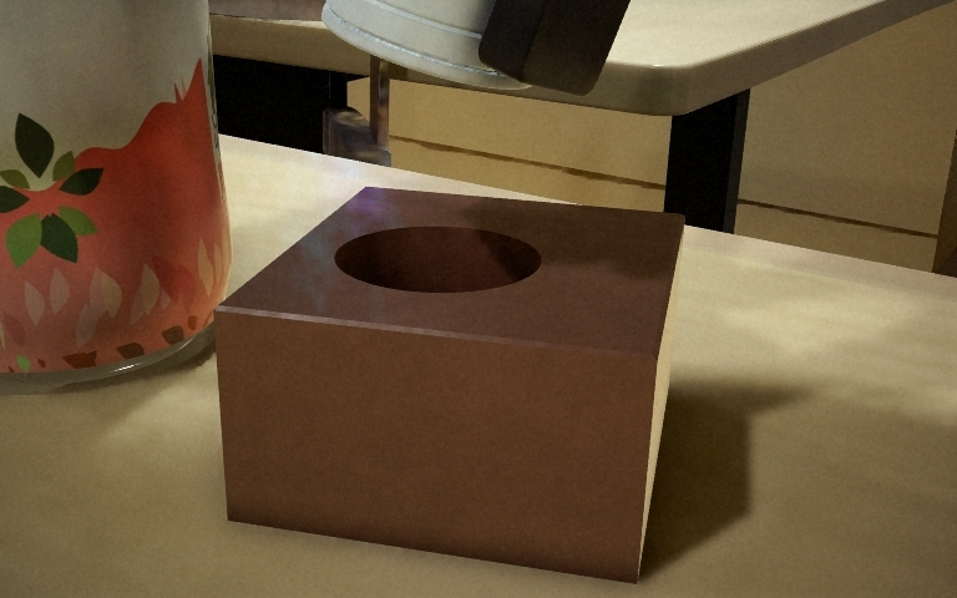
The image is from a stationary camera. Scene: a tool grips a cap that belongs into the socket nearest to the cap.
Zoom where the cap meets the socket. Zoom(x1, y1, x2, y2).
zoom(250, 0, 710, 460)
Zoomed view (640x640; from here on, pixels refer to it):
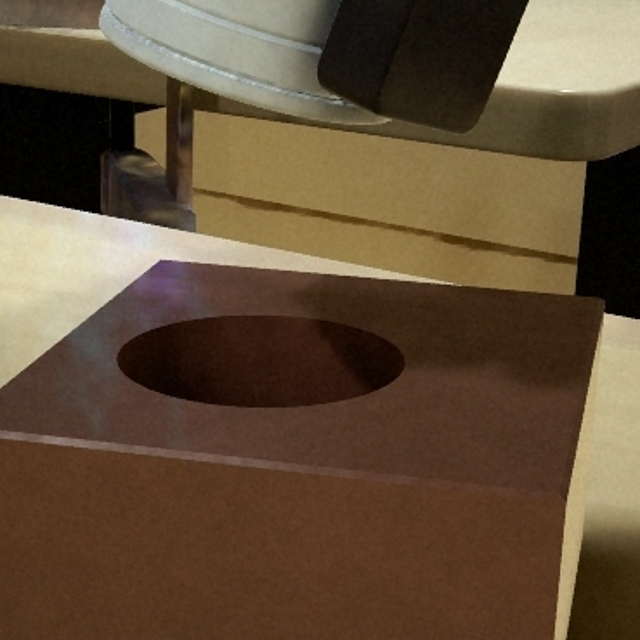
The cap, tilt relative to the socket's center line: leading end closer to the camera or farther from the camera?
Farther
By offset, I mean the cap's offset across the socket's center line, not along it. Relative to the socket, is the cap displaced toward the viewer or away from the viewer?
Toward the viewer
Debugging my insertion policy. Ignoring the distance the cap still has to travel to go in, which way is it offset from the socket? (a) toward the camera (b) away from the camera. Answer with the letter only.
a
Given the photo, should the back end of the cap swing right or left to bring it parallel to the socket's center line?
Left
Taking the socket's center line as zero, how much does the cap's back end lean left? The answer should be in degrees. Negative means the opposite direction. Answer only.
-15.3
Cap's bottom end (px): [249, 70]
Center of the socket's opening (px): [261, 357]
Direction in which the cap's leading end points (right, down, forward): [-0.29, 0.87, 0.40]
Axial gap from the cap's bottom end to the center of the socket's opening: 33.0 mm
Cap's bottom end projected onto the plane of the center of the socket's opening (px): [247, 374]
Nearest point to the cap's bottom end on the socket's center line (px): [264, 62]
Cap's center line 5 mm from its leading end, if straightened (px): [250, 20]
